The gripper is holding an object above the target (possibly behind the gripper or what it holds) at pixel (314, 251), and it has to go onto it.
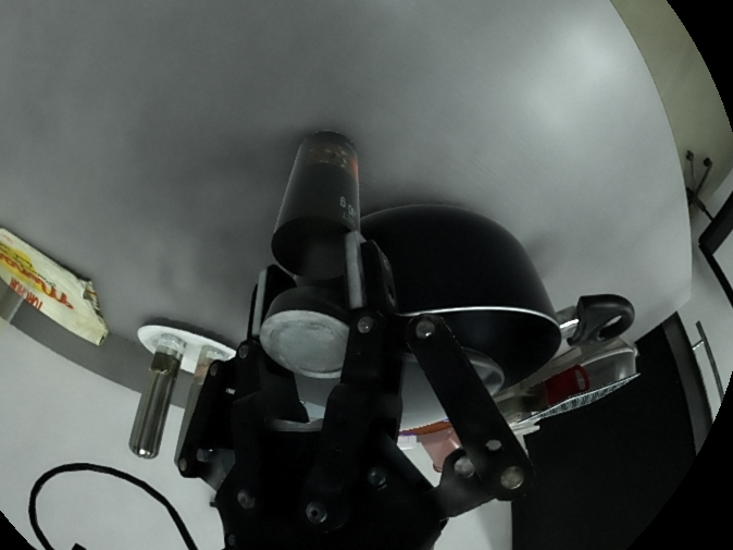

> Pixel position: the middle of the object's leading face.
(317, 324)

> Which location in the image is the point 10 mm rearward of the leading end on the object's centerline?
(312, 344)

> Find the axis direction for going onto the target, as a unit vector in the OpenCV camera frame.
[0.06, -0.73, 0.68]

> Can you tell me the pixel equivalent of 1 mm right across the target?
2.2

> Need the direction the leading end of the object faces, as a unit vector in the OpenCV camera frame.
[0.17, -0.56, 0.81]

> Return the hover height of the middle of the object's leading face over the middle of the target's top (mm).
31.9 mm

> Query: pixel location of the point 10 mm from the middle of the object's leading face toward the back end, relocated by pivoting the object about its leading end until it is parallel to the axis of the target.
(315, 347)

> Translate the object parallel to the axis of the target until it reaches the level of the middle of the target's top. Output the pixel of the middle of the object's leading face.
(323, 264)

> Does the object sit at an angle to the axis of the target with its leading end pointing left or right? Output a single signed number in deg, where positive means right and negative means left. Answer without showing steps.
8

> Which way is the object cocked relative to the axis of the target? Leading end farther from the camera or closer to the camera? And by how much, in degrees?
Farther, 11°

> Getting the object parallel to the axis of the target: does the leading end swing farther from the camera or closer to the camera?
Closer

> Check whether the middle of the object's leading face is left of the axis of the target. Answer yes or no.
No

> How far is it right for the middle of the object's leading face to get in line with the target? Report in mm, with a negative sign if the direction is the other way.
-4.5

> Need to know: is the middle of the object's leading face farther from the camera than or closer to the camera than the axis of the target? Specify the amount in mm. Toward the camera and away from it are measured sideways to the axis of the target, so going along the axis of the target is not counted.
Farther, 8.5 mm

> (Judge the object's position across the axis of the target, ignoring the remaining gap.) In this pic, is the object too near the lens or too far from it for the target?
Too far
